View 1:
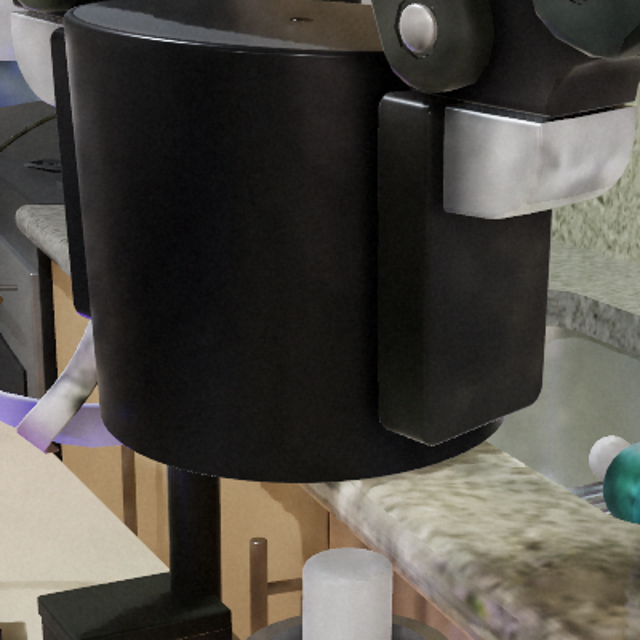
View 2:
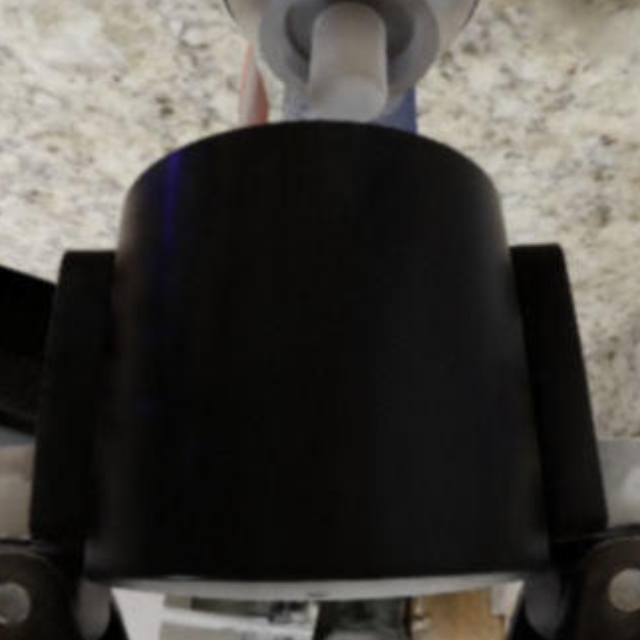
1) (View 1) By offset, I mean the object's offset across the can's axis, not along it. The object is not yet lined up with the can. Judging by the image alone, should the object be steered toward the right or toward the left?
Toward the right
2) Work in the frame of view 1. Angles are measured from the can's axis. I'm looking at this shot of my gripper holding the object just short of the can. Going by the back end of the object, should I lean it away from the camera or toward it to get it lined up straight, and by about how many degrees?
Away from the camera, 7°
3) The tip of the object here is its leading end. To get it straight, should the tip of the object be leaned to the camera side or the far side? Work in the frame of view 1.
Lean it 7° to the camera side.
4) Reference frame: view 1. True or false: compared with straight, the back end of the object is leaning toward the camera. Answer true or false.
true
